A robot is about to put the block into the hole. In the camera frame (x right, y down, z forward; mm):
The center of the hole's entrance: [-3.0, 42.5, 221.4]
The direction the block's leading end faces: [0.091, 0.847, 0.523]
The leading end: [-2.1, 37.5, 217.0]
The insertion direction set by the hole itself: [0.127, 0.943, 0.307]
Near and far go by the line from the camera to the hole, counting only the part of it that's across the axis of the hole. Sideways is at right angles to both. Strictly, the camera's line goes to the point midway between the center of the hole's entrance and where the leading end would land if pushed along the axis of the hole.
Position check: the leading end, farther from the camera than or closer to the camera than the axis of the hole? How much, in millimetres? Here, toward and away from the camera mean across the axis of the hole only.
Closer, 2.8 mm

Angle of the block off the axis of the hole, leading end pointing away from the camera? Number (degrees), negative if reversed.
14

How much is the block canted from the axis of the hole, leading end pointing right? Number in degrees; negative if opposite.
-1

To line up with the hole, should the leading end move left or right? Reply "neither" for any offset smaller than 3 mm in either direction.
neither
